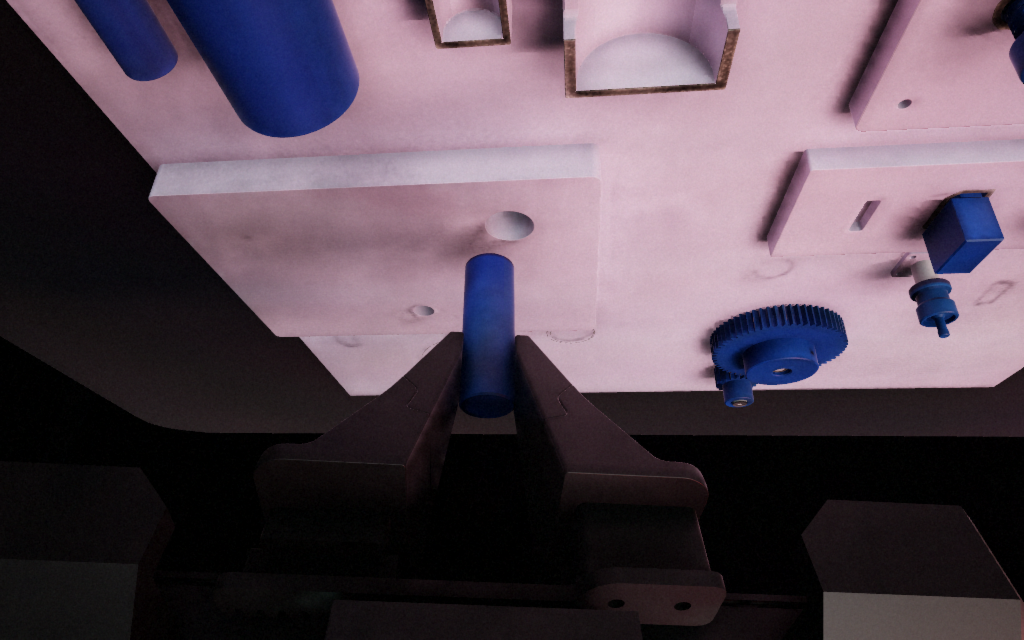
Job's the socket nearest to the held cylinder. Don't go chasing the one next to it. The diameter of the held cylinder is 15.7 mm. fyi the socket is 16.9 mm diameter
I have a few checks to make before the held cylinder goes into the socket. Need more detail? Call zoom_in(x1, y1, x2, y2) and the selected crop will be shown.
zoom_in(340, 80, 660, 400)
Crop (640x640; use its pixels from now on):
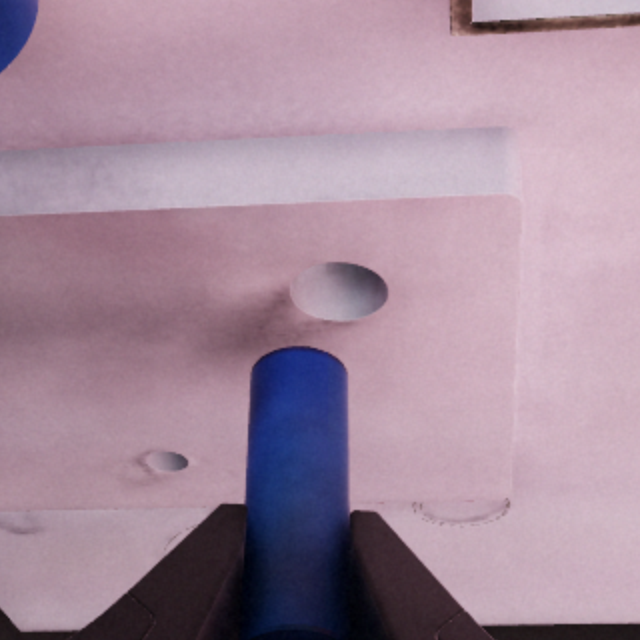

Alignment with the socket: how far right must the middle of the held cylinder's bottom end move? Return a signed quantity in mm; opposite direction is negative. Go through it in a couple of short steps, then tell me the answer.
Leading end at (299, 375), socket at (339, 292)
Gap along the axis ≈ 21.8 mm
Pushed straight in, it lands at (304, 264)
Its miss has a component of 35.7 px left
Scale that way ≈ 5.88 px/mm
Offset = 35.7 / 5.88 = 6.1 mm
Final answer: +6.1

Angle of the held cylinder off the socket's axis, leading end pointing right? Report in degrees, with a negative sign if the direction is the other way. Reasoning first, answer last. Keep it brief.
Leading end at (299, 375)
30 mm back along its center line: (296, 535)
If it were straight, that would be at (292, 546)
The difference has a component of 4.1 px right
At about 6.76 px/mm, that's 4.1 / 6.76 = 0.6 mm
Its back end leans asin(0.6 / 30) = 1° that way, so its leading end points left
Final answer: -1

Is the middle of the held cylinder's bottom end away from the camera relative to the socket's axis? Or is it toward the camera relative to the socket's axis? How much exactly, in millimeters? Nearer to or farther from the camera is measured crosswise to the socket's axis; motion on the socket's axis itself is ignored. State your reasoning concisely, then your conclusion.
Leading end at (299, 375), socket at (339, 292)
Gap along the axis ≈ 21.8 mm
Pushed straight in, it lands at (304, 264)
Its miss has a component of 26.5 px toward the camera
Scale that way ≈ 3.51 px/mm
Offset = 26.5 / 3.51 = 7.5 mm
Final answer: 7.5 mm toward

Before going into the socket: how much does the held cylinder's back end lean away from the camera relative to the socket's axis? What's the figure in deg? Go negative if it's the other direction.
-7

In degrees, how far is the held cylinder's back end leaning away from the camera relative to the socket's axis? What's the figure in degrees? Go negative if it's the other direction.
-7

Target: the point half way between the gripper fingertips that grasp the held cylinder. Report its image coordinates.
(306, 525)

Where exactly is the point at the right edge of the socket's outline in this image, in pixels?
(388, 294)

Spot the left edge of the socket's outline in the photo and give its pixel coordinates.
(289, 291)

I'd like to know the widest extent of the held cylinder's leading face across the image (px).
98

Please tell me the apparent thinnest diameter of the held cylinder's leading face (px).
61

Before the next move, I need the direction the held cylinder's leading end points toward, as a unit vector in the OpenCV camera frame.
[-0.01, -0.83, 0.56]

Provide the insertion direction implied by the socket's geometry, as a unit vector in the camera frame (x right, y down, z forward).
[0.02, -0.89, 0.46]

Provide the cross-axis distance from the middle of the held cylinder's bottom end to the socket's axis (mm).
9.7
